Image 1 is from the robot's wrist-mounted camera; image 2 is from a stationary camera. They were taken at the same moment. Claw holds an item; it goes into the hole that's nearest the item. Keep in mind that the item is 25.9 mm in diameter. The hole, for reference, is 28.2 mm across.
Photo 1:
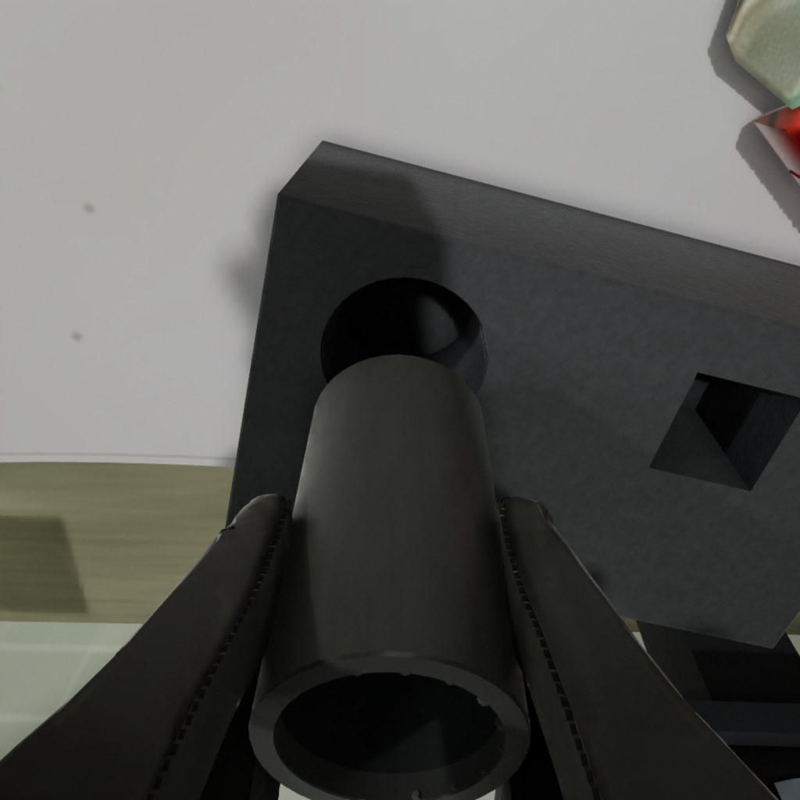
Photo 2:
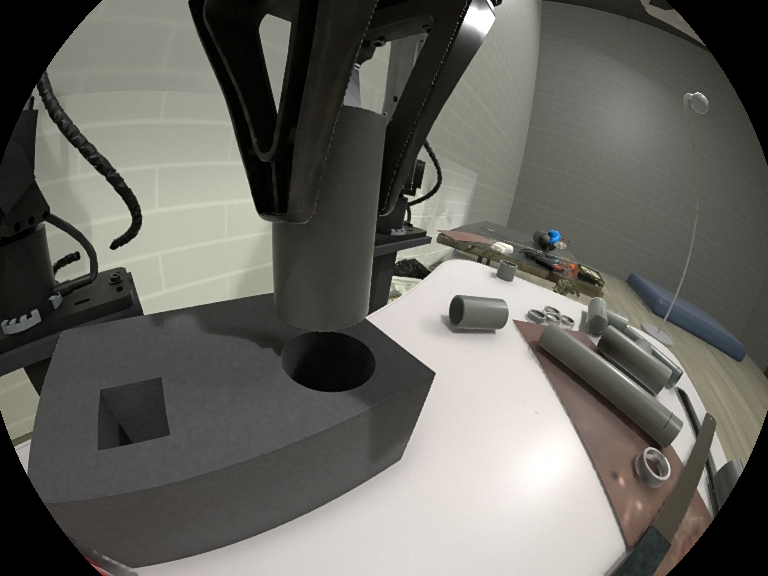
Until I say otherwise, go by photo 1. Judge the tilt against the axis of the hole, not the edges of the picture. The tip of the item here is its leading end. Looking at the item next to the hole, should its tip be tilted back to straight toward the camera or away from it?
Its tip should be tilted back away from the camera.

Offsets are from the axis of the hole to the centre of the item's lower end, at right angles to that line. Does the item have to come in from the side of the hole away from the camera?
Yes

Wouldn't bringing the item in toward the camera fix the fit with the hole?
Yes
